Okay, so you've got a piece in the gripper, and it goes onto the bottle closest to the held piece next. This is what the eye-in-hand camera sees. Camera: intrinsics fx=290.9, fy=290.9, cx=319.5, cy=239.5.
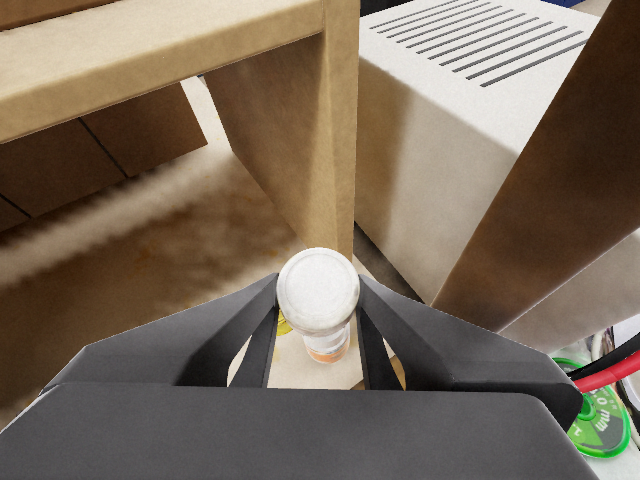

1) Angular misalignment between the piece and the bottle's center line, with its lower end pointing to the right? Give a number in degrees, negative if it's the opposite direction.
-4
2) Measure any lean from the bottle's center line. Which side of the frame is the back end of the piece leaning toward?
Right
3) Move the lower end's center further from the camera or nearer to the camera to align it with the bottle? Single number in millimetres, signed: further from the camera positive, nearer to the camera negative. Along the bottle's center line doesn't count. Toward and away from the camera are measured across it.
+6.7
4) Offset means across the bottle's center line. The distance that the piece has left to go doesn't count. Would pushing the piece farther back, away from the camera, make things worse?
No
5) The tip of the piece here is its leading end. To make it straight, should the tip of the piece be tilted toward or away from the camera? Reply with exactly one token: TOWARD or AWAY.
TOWARD
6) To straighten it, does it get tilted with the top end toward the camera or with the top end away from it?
Top away
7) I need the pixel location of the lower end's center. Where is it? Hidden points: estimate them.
(317, 296)
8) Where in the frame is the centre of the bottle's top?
(324, 319)
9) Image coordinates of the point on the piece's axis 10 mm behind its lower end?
(318, 288)
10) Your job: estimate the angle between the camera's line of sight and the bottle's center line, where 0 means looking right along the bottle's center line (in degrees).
20
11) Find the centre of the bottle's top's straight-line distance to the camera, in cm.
16.4 cm
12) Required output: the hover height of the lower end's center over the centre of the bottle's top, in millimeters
44.1
